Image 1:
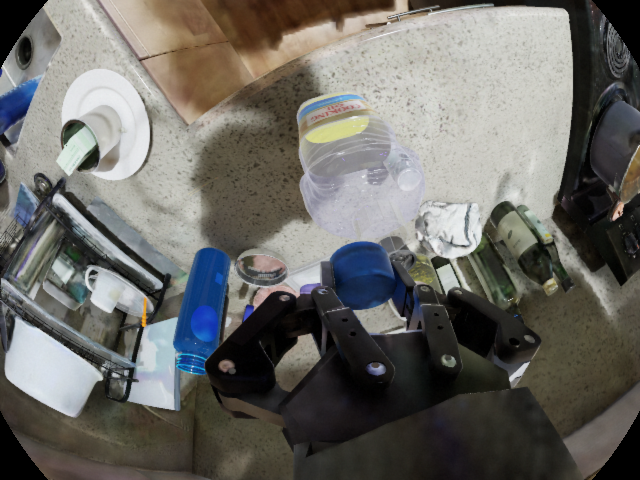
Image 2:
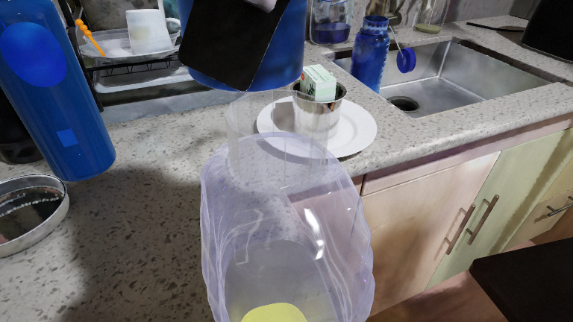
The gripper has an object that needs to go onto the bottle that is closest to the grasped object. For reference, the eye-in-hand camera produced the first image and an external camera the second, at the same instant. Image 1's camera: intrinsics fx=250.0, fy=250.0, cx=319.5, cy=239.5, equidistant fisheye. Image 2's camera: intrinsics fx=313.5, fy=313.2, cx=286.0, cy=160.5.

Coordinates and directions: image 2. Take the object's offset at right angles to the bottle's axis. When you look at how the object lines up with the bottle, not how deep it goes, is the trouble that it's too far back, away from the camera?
Yes
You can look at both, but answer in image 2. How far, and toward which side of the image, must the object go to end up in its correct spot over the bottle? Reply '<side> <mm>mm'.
right 10.8mm
